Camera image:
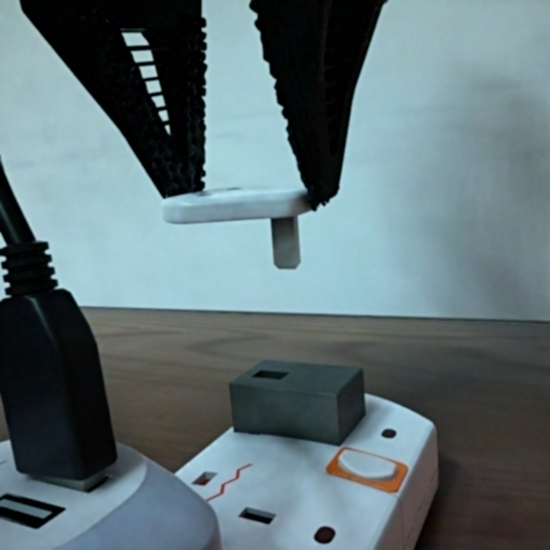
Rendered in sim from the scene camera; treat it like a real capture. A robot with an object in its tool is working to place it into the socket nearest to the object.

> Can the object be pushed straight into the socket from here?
Not yet. Tilt the object's top 3° to the far side, pivoting on its bottom. Twist it 3° clockwise, as seen from its top. Move the object 8.4 mm left and 3.5 mm to the near side. Then slide it straight in.

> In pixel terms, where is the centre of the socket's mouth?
(270, 374)

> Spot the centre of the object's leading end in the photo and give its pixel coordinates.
(287, 268)

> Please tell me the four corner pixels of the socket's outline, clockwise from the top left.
(250, 376), (260, 370), (289, 372), (280, 379)

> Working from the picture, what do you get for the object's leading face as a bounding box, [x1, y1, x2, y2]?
[274, 267, 300, 270]

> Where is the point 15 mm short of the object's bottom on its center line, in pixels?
(284, 222)

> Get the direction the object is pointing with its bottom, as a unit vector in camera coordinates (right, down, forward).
[0.07, 0.97, 0.22]

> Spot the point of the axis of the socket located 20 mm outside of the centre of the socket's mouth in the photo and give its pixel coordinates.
(265, 314)

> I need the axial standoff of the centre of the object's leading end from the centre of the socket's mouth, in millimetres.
33.8

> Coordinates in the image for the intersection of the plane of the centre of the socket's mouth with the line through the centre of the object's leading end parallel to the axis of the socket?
(295, 369)
